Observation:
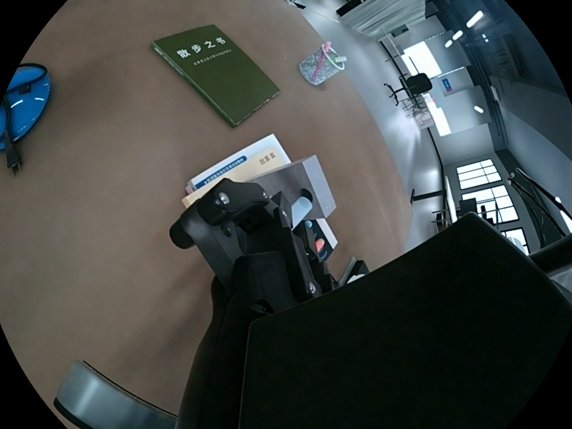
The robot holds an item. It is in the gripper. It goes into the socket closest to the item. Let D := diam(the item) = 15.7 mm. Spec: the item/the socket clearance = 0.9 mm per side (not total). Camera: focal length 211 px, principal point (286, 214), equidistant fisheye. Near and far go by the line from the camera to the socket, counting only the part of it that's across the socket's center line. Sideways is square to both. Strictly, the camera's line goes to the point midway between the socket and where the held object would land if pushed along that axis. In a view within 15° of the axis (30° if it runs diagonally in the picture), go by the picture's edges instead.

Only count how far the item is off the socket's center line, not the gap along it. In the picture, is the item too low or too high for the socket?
It's too low in the picture.
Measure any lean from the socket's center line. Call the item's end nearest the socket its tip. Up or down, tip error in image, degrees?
Up 5°
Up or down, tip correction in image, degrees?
Down 5°
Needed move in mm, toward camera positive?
3.7 mm
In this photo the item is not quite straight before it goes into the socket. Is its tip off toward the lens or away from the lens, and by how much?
Toward the lens, 8°
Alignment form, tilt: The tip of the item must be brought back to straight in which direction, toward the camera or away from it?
The tip must be brought back 8° away from the camera.
